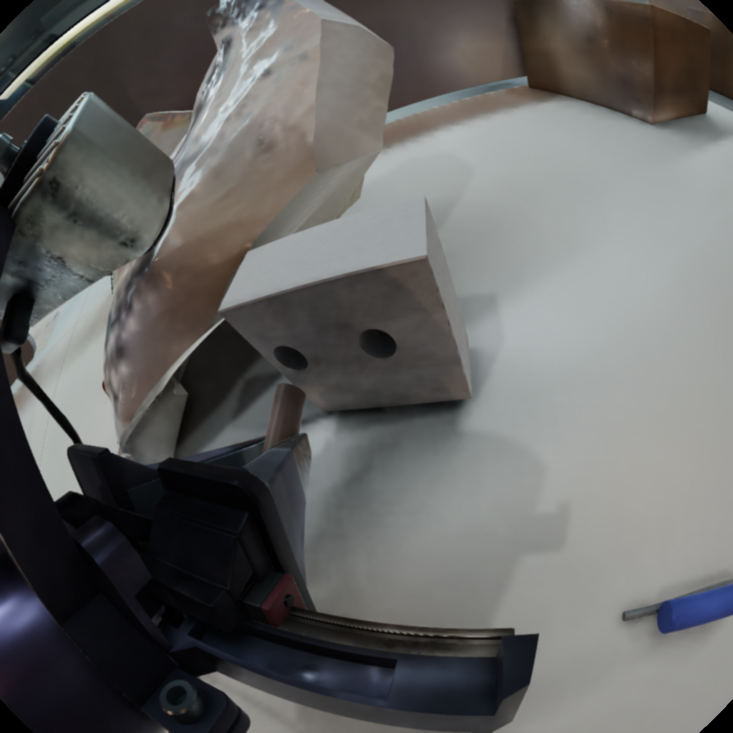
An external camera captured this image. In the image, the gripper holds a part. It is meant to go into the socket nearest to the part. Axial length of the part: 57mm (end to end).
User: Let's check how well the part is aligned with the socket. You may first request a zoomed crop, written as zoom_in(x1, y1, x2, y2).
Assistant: zoom_in(240, 320, 380, 460)
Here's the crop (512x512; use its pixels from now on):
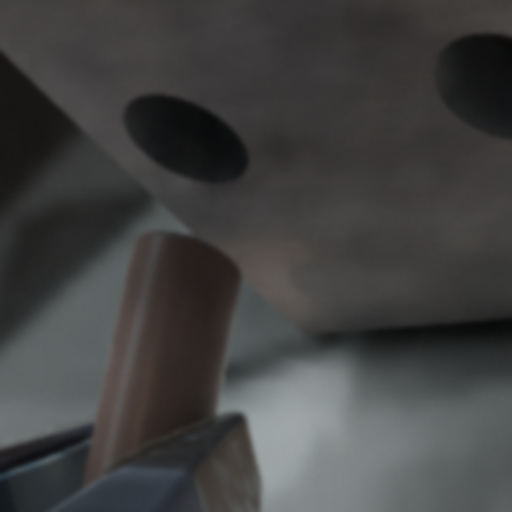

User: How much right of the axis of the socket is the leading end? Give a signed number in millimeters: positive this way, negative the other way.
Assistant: +3.8

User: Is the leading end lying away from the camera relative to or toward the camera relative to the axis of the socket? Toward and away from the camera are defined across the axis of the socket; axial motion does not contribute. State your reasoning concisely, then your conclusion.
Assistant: Leading end at (189, 258), socket at (186, 140)
Gap along the axis ≈ 9.7 mm
Pushed straight in, it lands at (206, 189)
Its miss has a component of 42.2 px away from the camera
Scale that way ≈ 4.17 px/mm
Offset = 42.2 / 4.17 = 10.1 mm
Answer: away

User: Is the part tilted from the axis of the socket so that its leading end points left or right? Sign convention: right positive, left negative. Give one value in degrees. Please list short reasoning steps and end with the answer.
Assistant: Leading end at (189, 258)
20 mm back along its center line: (158, 416)
If it were straight, that would be at (153, 412)
The difference has a component of 6.7 px right
At about 8.75 px/mm, that's 6.7 / 8.75 = 0.8 mm
Its tail end leans asin(0.8 / 20) = 2° that way, so its leading end points left
Answer: -2

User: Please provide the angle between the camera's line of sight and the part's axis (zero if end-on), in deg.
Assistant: 68 degrees

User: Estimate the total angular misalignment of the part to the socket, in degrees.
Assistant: 4 degrees
